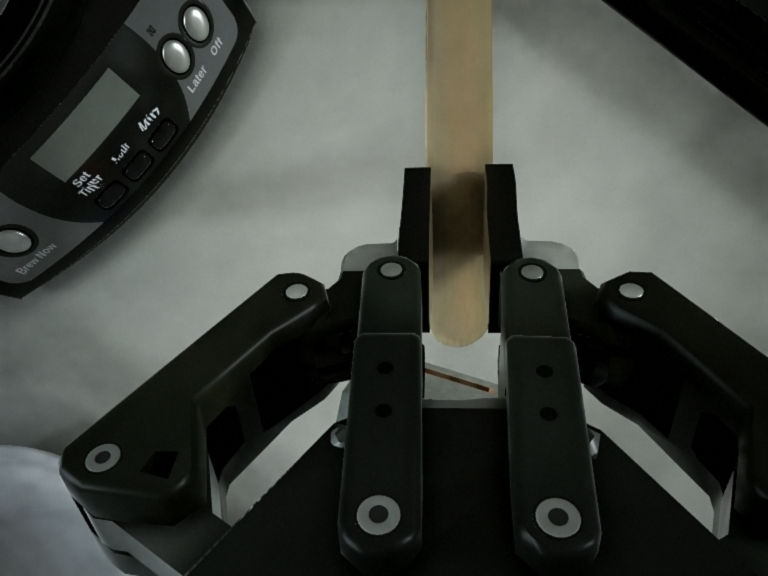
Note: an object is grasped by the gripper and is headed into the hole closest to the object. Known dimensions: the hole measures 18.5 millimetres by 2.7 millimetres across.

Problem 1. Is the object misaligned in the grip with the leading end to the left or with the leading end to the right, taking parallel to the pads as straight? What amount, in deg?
0°
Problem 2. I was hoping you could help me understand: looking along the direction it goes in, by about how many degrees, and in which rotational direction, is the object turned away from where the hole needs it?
24° counterclockwise
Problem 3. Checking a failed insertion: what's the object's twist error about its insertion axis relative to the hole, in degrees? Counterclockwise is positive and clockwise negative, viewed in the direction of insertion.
24°
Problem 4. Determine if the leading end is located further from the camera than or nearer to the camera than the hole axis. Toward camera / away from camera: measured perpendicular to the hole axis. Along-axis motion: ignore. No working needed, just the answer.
further
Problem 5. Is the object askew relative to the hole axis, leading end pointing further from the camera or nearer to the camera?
further
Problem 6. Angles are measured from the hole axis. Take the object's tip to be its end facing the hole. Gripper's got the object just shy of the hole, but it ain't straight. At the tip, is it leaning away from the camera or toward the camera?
Away
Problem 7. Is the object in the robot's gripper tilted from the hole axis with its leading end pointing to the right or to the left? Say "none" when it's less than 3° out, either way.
right
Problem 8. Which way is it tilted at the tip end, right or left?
right
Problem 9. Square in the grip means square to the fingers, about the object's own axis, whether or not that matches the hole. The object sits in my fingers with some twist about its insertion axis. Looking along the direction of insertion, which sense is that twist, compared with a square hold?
Counterclockwise
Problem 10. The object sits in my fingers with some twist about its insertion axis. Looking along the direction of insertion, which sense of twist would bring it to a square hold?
Clockwise
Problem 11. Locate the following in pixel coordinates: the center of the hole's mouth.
x=455, y=379
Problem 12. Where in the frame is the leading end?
x=459, y=345
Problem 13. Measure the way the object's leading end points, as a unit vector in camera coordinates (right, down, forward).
[0.04, 0.90, 0.44]
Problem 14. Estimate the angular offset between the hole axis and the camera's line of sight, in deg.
62
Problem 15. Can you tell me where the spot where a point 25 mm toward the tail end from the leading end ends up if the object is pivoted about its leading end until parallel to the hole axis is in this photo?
x=481, y=264
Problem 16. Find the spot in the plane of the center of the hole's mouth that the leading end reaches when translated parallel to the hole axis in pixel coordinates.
x=455, y=360
